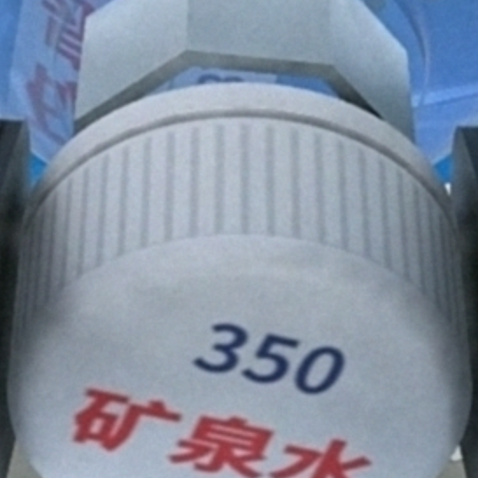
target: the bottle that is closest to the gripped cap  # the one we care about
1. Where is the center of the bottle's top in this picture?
(239, 192)

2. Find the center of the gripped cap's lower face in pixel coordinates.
(239, 245)

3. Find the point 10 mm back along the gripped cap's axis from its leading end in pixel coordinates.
(239, 344)

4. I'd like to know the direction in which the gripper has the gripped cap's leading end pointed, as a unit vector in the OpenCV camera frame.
[-0.01, -0.63, 0.77]

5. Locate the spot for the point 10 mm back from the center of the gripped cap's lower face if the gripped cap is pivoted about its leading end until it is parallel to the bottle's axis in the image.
(239, 338)

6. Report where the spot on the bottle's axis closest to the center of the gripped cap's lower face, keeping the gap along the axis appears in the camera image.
(239, 211)

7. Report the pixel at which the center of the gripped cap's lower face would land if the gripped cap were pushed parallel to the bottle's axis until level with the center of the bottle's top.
(240, 225)

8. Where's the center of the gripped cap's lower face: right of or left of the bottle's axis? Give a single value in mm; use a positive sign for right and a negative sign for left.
0.1

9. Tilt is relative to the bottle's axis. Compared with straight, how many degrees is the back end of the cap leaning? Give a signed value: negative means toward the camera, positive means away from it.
+4°

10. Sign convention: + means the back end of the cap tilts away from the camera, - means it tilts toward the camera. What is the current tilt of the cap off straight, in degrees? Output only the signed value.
+4

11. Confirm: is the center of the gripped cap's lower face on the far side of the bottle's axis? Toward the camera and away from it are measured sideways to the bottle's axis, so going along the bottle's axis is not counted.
Yes

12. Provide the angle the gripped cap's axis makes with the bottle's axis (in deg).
4
